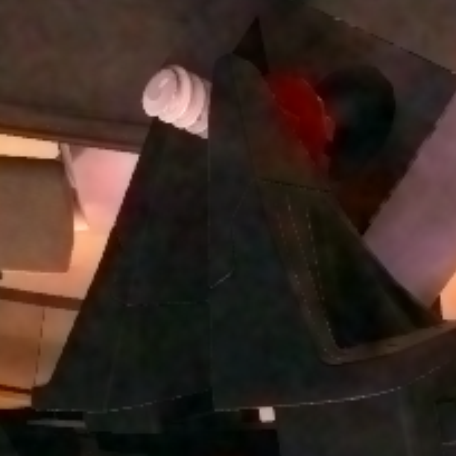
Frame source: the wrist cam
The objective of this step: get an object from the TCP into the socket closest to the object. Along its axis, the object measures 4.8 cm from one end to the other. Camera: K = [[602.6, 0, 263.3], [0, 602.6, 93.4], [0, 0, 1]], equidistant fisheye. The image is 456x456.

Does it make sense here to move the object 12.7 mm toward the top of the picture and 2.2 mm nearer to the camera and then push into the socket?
No. Tilt the object's back end 2 deg toward the top of the picture and 12 deg further from the camera, pivoting on its leading end. Then make that move, and guide it straight in.
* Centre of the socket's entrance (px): (339,121)
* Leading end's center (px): (292,149)
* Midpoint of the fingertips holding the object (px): (211,68)
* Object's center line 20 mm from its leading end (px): (245,128)
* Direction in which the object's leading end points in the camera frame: [0.59, 0.32, 0.74]
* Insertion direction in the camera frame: [0.68, 0.43, 0.59]
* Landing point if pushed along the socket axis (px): (309,159)
